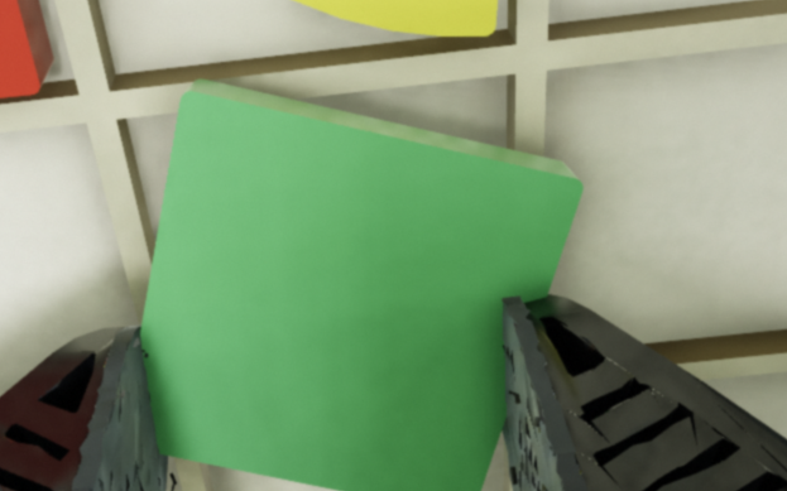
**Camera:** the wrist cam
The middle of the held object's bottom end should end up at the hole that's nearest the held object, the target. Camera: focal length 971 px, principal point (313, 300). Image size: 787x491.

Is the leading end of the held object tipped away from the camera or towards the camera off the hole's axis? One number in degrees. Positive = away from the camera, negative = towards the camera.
13
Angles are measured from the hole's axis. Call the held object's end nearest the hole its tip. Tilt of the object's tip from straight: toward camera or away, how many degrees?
Away, 13°
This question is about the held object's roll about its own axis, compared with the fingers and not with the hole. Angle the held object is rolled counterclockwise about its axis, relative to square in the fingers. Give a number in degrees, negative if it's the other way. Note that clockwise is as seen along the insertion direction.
-18
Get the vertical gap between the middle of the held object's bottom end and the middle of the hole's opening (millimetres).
5.4
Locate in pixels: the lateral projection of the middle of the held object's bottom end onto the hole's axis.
(335, 302)
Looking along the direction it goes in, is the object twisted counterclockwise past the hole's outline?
No.
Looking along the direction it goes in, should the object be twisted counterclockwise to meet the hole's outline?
Yes.
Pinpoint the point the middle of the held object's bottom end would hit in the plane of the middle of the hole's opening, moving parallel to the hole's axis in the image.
(335, 256)
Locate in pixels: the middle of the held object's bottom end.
(339, 295)
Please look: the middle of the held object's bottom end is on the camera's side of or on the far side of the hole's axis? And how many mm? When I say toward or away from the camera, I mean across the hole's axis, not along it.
0.6 mm to the camera's side
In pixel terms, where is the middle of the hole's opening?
(332, 262)
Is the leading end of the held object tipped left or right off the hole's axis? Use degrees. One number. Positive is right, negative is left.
2
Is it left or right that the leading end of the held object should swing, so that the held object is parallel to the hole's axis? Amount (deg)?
2° left
